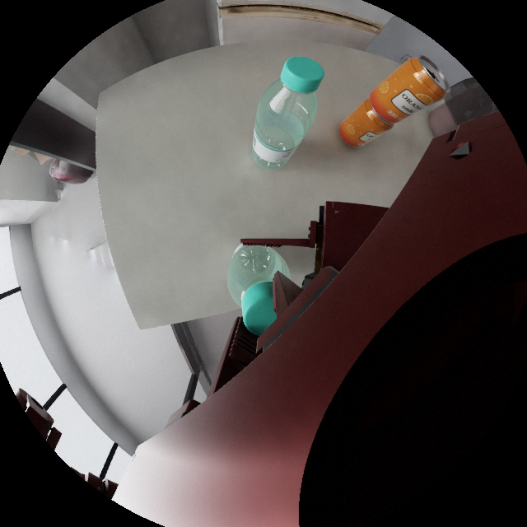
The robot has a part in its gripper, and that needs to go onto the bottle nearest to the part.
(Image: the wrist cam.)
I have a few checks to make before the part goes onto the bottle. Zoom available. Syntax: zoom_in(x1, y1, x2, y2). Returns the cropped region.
zoom_in(220, 240, 320, 340)
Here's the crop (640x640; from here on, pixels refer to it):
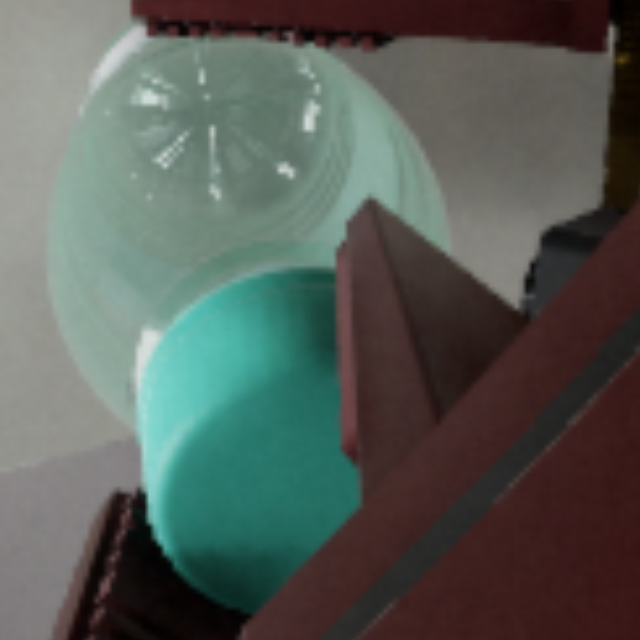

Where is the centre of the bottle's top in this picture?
(282,382)

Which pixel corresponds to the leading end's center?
(296,404)

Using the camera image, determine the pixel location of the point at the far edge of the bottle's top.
(317,507)

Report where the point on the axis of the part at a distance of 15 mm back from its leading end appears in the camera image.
(317,489)

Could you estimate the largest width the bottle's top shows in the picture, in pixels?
294 px

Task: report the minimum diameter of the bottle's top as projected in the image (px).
269 px

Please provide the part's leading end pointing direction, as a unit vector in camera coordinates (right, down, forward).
[-0.12, -0.37, 0.92]

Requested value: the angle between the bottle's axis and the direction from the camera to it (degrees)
22.3°

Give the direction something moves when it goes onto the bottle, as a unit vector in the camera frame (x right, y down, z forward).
[-0.10, -0.19, 0.98]

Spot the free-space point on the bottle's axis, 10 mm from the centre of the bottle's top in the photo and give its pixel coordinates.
(291,416)

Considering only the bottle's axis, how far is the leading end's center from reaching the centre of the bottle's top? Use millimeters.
11.6 mm

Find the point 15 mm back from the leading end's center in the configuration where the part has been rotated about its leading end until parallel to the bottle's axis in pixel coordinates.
(313,464)

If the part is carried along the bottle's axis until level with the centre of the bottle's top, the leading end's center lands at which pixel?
(285,365)

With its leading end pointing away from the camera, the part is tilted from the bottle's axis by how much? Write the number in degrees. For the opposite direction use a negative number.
-11.0

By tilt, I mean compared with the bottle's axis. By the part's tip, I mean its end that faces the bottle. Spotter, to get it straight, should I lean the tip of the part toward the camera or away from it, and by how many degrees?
Away from the camera, 11.0°

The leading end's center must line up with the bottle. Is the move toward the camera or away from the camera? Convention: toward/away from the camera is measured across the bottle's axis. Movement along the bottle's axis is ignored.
Away
